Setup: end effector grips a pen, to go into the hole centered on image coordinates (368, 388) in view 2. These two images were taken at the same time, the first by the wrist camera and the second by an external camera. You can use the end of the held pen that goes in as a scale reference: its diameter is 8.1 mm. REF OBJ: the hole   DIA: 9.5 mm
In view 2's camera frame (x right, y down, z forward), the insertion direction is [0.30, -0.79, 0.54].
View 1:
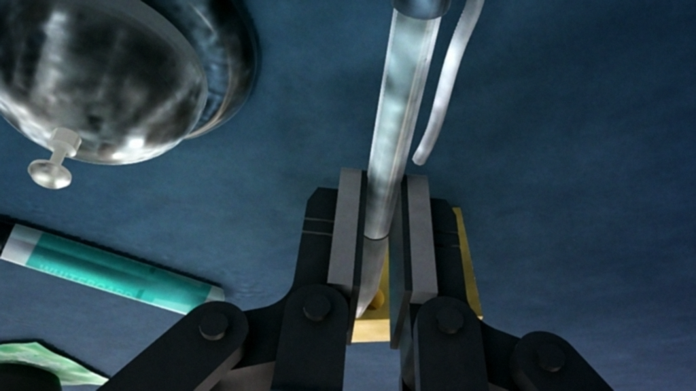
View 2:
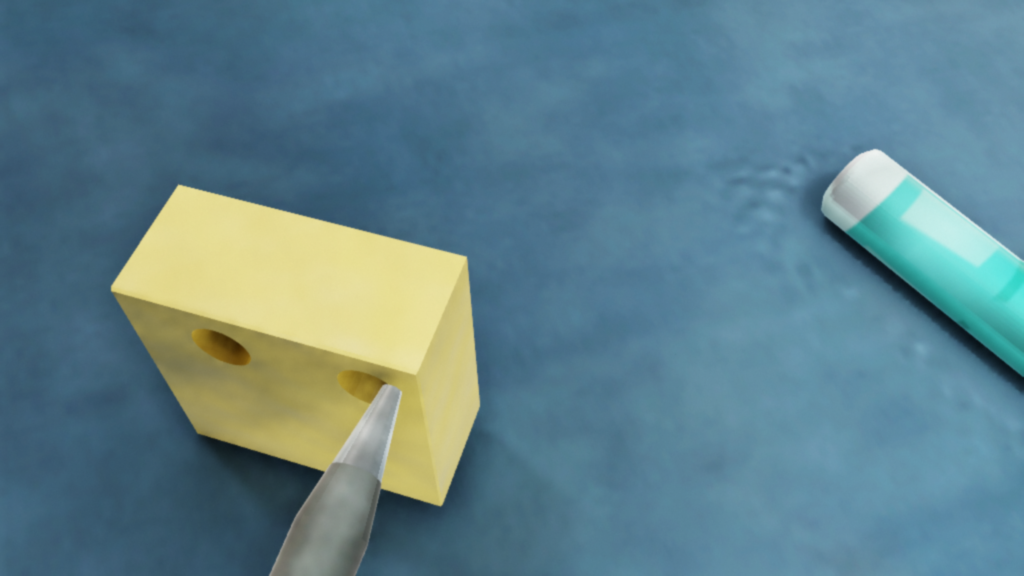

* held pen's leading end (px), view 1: [357, 314]
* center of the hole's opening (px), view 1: [370, 297]
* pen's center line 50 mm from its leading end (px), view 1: [372, 236]
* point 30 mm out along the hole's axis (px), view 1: [381, 257]
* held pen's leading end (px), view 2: [392, 389]
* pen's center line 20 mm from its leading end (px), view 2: [334, 525]
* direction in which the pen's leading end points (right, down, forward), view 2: [0.30, -0.80, 0.51]
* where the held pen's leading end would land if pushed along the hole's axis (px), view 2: [398, 374]
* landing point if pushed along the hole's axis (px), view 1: [356, 316]
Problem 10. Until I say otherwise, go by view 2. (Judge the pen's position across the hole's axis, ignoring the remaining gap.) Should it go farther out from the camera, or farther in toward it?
Farther out from the camera, 8.4 mm.
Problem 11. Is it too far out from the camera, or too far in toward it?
Too far in toward the camera, 8.4 mm.
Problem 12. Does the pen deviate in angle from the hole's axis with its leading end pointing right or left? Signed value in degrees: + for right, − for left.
-1
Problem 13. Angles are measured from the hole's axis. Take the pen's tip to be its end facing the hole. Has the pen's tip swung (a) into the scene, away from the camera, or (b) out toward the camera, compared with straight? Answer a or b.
b
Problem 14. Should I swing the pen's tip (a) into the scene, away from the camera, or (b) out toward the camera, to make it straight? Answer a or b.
a
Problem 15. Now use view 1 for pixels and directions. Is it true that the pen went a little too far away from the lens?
No
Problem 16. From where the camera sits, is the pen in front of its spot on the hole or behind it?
in front
